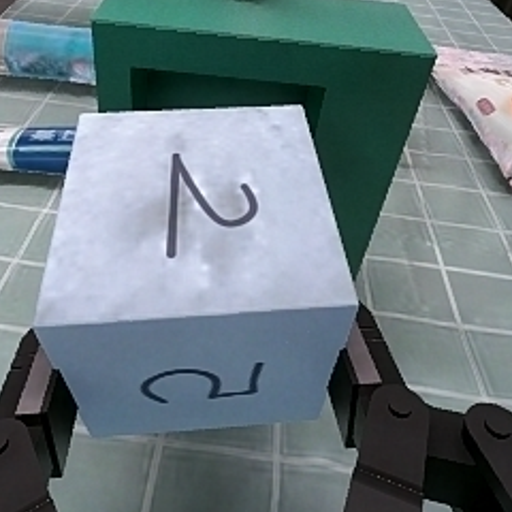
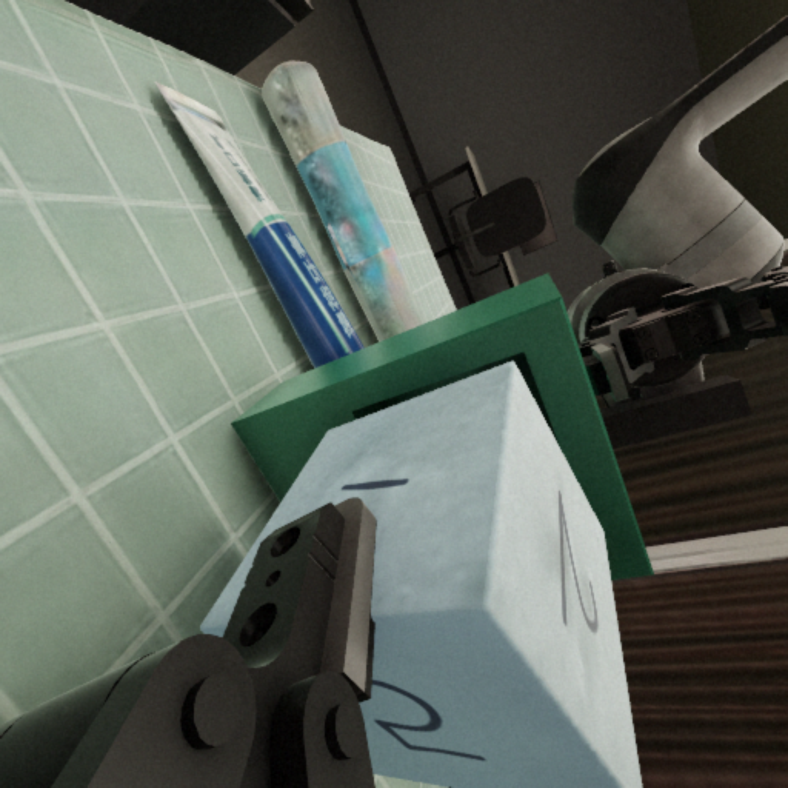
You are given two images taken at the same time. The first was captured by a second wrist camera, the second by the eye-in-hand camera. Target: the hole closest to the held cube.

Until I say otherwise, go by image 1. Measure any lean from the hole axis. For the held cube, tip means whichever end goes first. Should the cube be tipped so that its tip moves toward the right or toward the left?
Its tip should move toward the right.

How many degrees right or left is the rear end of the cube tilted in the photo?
8° right.

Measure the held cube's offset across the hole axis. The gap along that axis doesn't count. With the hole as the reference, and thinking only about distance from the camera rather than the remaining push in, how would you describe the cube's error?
Closer to the camera than the target

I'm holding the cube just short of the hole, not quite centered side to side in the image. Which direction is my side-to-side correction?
Rightward.

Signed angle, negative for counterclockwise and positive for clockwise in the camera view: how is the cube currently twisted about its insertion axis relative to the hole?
-5°

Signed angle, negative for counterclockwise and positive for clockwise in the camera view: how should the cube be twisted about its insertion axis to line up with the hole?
5°

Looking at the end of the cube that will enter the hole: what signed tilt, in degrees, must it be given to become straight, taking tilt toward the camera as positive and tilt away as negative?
-6°

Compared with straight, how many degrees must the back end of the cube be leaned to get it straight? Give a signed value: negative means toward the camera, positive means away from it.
-6°
